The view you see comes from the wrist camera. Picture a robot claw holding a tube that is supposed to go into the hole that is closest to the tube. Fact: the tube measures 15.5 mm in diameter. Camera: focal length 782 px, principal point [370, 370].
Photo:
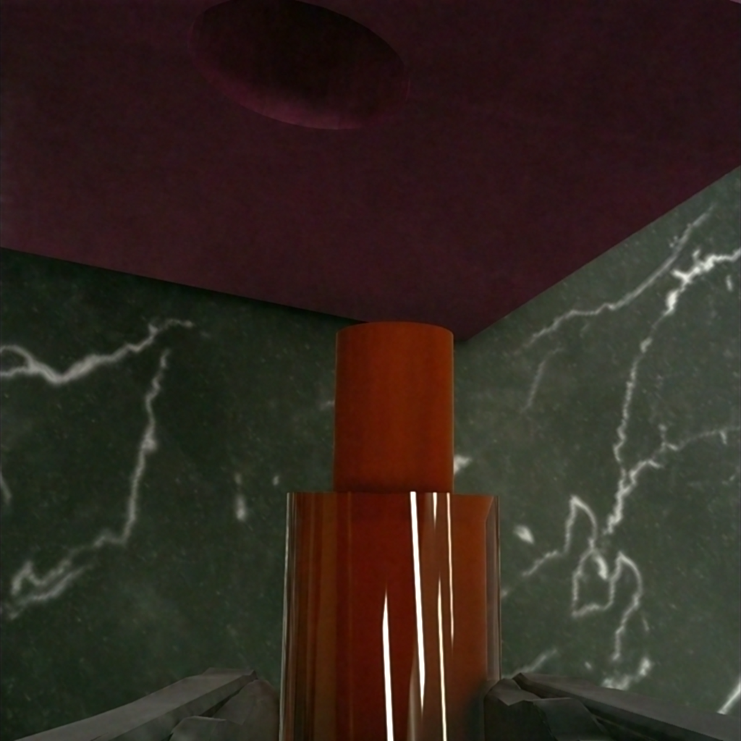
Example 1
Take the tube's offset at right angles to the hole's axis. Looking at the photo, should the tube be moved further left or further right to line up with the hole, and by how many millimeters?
Further left, 11.4 mm

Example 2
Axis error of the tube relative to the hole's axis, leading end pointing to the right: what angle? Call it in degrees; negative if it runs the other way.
-8

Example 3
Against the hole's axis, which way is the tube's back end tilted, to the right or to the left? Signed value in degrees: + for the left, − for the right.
-8

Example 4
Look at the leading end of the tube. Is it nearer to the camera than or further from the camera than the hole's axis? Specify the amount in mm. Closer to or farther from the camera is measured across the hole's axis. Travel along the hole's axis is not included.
3.7 mm nearer

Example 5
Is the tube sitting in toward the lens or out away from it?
in
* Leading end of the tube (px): [394, 335]
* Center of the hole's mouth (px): [299, 72]
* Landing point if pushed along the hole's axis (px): [436, 76]
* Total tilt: 8°
